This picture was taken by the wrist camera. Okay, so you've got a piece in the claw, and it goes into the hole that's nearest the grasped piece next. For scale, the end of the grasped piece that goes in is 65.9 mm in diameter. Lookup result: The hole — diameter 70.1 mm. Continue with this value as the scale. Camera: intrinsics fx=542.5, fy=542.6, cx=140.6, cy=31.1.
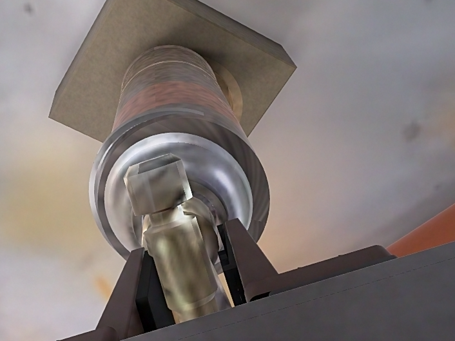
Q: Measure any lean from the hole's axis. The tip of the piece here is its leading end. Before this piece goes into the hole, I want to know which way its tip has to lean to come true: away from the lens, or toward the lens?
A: Toward the lens

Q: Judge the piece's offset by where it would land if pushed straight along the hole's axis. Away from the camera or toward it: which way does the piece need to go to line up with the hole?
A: away

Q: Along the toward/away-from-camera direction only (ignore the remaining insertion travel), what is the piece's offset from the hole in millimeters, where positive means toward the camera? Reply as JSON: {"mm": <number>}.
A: {"mm": 17.9}
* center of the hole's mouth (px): (183, 108)
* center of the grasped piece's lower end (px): (169, 92)
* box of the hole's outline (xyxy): [133, 63, 233, 151]
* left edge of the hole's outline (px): (134, 117)
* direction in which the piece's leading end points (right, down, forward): [0.02, -0.13, 0.99]
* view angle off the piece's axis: 13.8 degrees
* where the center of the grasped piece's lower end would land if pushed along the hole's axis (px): (168, 88)
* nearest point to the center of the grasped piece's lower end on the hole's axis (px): (184, 113)
